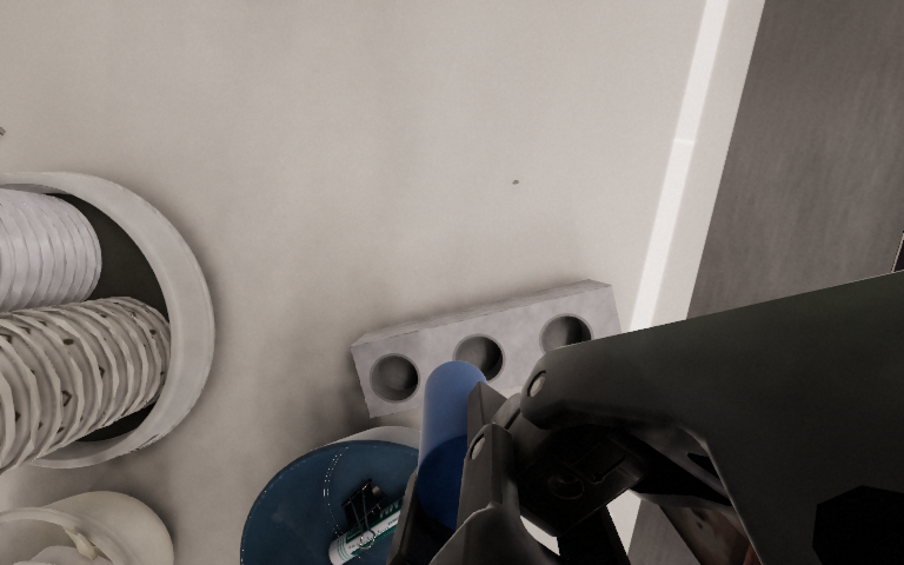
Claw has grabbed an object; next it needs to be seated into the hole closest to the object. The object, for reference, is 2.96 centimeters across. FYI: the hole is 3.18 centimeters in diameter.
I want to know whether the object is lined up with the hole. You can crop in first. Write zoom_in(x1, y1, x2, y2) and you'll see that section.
zoom_in(360, 260, 550, 450)
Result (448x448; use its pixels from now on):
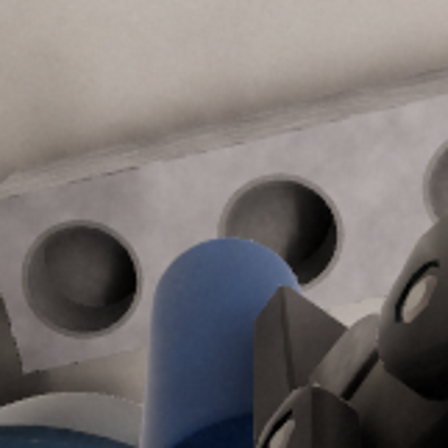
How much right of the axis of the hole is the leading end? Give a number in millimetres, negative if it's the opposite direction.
-12.2
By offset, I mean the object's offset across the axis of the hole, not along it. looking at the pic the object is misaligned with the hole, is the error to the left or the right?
to the left
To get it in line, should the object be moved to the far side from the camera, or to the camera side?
To the far side from the camera, 7.7 mm.
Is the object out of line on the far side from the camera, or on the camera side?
On the camera side, 7.7 mm.
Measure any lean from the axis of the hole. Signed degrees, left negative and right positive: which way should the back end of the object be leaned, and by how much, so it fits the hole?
-6°
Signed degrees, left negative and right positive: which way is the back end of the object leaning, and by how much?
+6°
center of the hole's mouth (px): (280, 235)
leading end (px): (227, 309)
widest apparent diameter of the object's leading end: 151 px
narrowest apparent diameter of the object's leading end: 144 px
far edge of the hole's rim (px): (280, 289)
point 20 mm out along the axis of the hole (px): (282, 261)
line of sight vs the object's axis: 25°
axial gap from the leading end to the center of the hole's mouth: 65.7 mm
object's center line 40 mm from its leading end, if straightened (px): (216, 430)
